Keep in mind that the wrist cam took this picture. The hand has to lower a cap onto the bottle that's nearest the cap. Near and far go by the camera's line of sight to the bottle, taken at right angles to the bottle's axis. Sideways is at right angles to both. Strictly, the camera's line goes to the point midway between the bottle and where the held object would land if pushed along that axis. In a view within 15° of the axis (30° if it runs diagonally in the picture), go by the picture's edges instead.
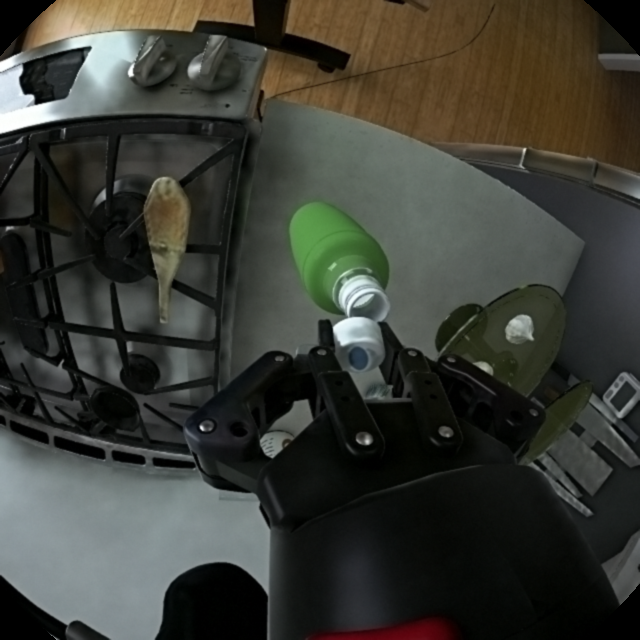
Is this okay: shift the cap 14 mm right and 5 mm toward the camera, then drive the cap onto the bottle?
No. Tilt the cap's back end 13° right and 7° toward the camera, pivoting on its leading end. Then make that move, and push it straight on.
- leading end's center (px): (355, 335)
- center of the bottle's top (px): (370, 311)
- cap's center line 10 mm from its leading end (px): (357, 349)
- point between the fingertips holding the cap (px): (351, 335)
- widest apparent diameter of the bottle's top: 44 px
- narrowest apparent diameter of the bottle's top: 36 px
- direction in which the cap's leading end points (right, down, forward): [-0.03, -0.69, 0.72]
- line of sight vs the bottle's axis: 36°
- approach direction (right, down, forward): [-0.17, -0.52, 0.83]
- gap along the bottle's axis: 7 mm
